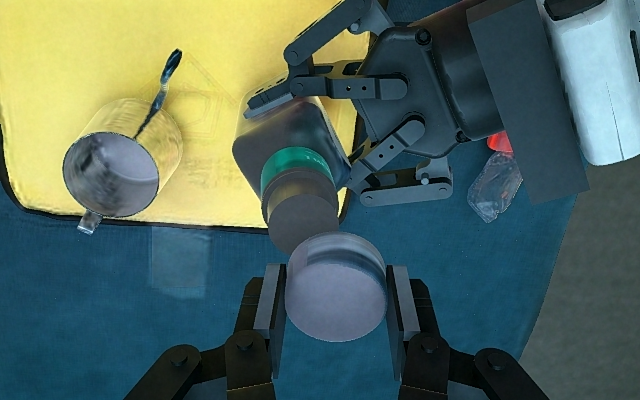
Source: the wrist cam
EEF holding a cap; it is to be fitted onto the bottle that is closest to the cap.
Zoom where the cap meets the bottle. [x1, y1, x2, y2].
[240, 110, 450, 320]
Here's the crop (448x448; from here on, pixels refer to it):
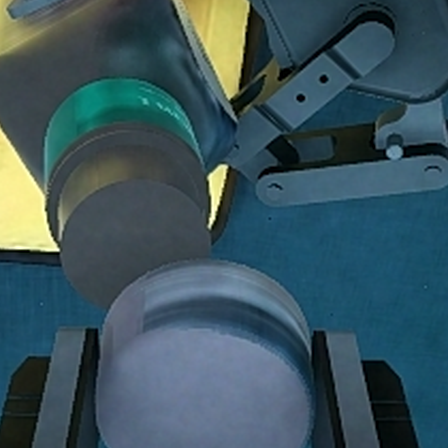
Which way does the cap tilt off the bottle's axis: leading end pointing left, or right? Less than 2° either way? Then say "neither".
right
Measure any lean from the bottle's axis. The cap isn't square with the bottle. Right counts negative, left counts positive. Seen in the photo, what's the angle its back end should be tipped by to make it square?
-8°
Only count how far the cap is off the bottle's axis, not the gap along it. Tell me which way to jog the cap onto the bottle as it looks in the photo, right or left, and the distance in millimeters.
Left, 10.0 millimeters
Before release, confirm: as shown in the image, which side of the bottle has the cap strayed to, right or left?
Right
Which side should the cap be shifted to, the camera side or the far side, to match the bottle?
The camera side, 8.7 mm.
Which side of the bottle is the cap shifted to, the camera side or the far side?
The far side, 8.7 mm.
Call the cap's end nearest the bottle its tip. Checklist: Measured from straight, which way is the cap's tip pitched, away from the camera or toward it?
The tip is pitched 3° toward the camera.
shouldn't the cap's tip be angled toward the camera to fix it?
no
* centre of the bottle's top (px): (136, 249)
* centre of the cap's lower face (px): (205, 345)
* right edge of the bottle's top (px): (211, 235)
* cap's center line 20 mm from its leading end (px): (204, 416)
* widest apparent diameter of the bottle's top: 152 px
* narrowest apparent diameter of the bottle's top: 133 px
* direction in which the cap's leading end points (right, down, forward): [0.03, -0.49, 0.87]
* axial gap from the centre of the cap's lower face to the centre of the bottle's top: 26.6 mm
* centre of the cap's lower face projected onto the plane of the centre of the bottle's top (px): (189, 276)
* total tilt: 8°
